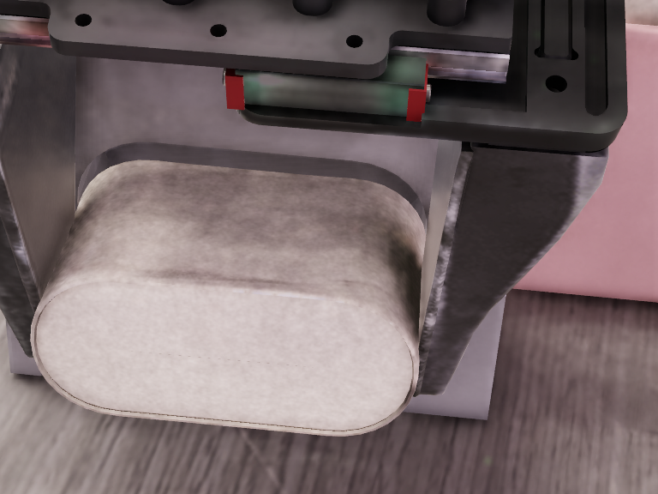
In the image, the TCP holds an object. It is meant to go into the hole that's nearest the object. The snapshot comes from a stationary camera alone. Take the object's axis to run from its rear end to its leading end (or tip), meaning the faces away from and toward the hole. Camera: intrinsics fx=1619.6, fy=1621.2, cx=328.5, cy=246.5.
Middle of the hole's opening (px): x=251, y=218
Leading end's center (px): x=251, y=234
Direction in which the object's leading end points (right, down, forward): [0.08, -0.54, 0.83]
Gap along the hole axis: 7.9 mm
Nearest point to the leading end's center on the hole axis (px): x=246, y=241
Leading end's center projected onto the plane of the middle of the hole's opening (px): x=256, y=211
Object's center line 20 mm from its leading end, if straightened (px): x=238, y=295
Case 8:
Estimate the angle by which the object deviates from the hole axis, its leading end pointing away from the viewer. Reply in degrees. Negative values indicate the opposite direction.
4
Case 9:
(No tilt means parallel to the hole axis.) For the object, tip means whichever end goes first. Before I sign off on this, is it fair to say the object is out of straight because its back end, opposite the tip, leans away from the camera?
No
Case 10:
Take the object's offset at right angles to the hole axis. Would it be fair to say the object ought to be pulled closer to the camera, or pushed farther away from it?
pushed
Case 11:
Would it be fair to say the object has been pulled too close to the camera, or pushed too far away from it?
pulled
